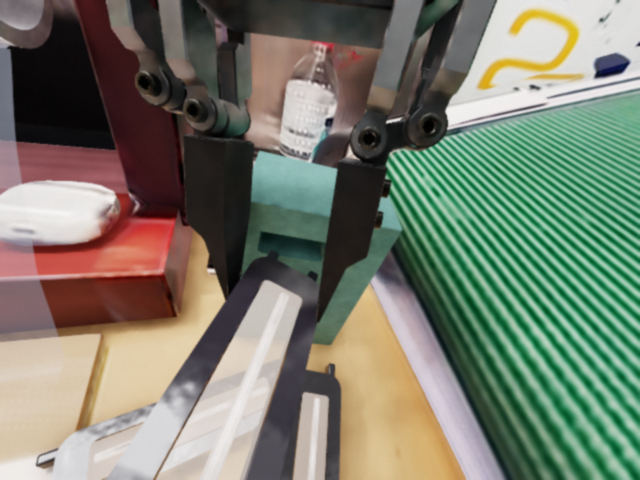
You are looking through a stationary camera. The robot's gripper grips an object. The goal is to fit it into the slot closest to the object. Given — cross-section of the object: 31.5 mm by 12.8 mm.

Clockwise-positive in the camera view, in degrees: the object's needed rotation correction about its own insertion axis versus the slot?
-12.1°

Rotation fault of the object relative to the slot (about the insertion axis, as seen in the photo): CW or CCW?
CW

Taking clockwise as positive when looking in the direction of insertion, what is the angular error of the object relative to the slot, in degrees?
12.1°

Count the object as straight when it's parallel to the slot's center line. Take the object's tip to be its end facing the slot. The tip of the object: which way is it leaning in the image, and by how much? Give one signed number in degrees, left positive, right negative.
-12.8°

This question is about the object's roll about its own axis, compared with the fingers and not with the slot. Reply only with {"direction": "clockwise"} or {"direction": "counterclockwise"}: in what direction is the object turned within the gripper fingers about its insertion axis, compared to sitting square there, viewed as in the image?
{"direction": "clockwise"}

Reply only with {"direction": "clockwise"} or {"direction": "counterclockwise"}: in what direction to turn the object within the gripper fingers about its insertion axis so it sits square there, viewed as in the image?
{"direction": "counterclockwise"}

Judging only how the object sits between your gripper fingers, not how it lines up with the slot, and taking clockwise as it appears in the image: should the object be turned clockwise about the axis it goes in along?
No

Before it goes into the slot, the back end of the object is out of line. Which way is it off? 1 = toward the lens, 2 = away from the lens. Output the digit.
1

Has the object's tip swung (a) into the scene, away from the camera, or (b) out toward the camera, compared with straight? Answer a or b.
a

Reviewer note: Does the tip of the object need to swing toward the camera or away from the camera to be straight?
The tip needs to swing 8.5° toward the camera.
